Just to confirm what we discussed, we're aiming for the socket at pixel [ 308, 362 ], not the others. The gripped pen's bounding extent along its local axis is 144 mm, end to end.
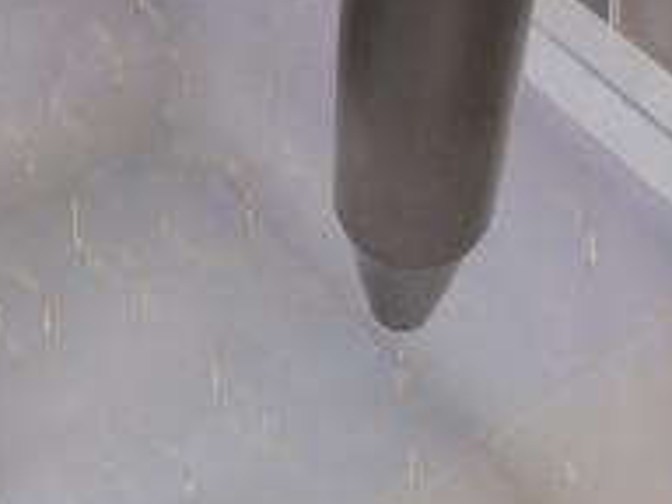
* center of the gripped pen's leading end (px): (400, 315)
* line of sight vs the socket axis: 36°
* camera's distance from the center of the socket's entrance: 14.9 cm
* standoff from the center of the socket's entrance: 3.4 mm
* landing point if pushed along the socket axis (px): (399, 346)
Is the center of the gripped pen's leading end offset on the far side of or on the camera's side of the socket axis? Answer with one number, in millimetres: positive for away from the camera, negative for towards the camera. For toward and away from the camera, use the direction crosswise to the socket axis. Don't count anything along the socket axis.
1.3
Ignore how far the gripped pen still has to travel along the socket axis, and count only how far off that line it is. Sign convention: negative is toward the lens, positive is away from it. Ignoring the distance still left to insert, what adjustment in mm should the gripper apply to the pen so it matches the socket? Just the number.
-1.3
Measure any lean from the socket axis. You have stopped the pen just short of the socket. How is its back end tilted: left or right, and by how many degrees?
Right, 3°
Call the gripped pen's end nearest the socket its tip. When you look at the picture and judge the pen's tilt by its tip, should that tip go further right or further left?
The tip should go further right.
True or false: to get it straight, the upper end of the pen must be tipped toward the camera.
False
